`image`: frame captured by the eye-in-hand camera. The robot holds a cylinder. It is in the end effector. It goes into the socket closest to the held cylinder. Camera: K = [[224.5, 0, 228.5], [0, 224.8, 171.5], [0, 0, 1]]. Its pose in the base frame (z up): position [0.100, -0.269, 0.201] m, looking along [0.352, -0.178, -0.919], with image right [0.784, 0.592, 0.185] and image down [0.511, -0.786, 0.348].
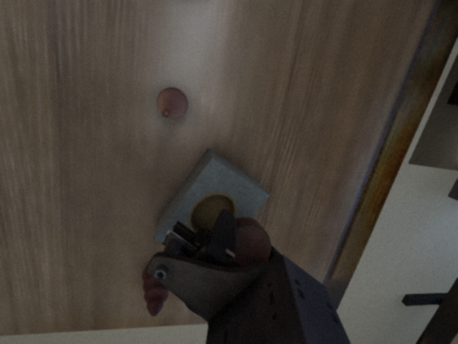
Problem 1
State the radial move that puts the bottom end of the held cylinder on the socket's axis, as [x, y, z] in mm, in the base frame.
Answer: [-12.5, -8.0, 0.0]
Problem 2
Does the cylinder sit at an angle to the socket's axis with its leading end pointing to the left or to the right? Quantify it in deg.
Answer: 0 degrees
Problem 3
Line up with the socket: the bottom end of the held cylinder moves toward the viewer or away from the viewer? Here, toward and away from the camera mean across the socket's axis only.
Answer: Toward
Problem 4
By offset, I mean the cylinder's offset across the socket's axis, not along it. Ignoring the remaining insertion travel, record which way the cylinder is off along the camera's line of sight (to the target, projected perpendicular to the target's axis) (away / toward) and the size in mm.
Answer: Away, 4.6 mm
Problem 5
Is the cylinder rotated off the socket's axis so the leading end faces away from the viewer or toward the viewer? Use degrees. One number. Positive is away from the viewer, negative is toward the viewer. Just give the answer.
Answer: 14
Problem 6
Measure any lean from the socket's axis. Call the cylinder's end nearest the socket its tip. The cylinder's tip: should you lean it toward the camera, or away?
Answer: toward
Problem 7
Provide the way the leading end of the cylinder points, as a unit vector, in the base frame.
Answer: [0.20, -0.15, -0.97]
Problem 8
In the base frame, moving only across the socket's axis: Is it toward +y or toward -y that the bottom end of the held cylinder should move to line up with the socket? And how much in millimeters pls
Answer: 8.0 mm -y
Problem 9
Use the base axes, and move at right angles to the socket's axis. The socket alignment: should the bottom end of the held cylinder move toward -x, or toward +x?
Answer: -x
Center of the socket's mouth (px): (212, 215)
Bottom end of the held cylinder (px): (239, 242)
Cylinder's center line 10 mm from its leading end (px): (241, 248)
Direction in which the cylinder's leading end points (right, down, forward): [-0.11, -0.12, 0.99]
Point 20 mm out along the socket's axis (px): (216, 229)
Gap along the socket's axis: 37.6 mm
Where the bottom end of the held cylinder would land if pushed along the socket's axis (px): (229, 215)
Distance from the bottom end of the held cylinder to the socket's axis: 14.8 mm
